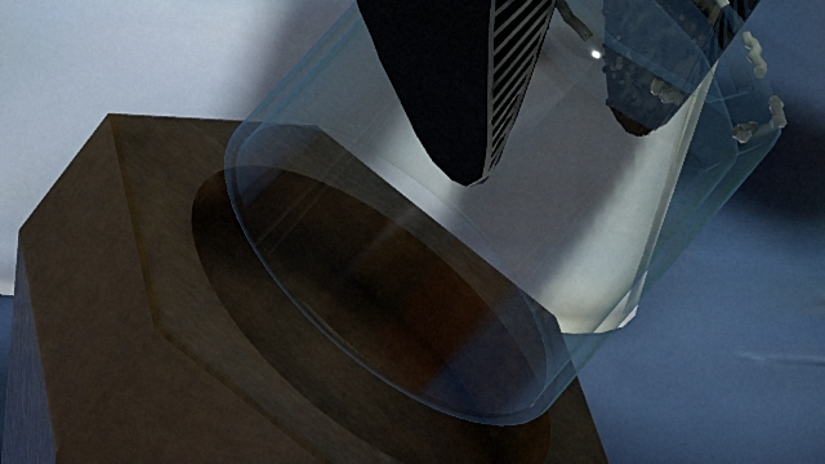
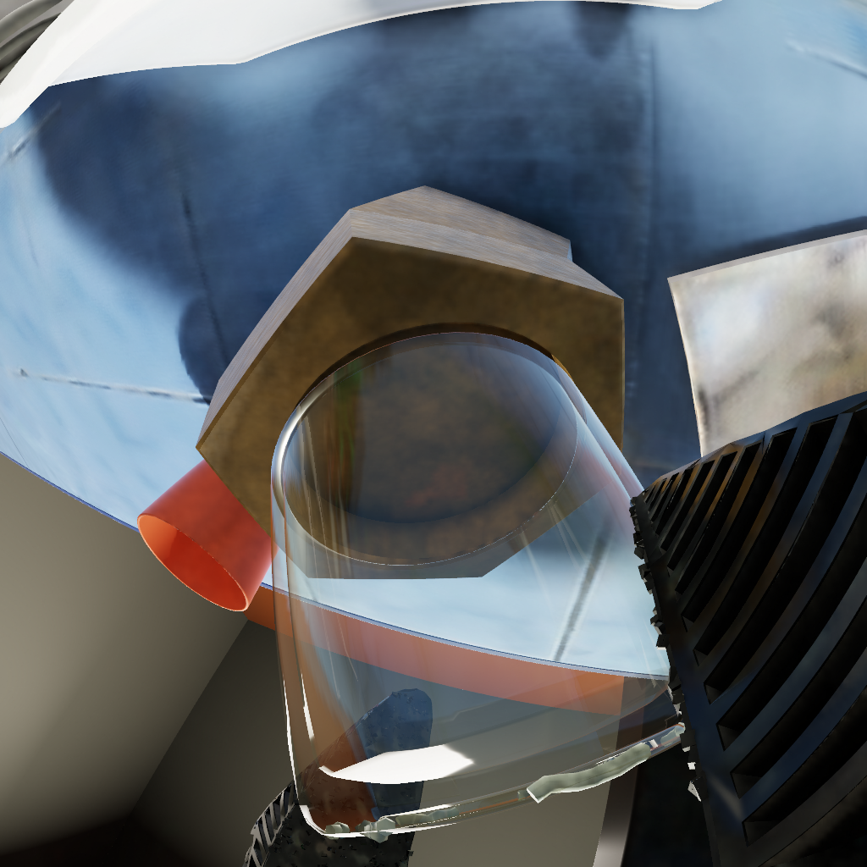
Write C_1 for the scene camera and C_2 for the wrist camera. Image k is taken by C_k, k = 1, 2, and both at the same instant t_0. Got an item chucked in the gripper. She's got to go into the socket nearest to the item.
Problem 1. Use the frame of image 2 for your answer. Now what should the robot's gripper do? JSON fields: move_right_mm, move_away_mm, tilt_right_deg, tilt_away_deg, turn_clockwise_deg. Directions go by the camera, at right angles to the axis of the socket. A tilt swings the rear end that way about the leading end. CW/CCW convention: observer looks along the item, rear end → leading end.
{"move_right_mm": 1.2, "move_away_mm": 5.1, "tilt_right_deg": -1, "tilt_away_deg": -2, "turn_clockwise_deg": 0}
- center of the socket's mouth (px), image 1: x=374, y=321
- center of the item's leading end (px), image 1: x=393, y=267
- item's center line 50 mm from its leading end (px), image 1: x=570, y=71
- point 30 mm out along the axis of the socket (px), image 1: x=475, y=202
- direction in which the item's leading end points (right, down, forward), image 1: [-0.60, 0.67, 0.43]
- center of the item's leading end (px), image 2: x=437, y=478
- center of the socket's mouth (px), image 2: x=439, y=466
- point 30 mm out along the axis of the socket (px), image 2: x=468, y=565
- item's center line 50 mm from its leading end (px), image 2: x=504, y=691
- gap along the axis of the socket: 9 mm
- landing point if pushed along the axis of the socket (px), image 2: x=430, y=453
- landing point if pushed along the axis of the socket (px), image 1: x=365, y=300
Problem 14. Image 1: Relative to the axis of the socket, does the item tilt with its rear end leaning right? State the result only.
yes
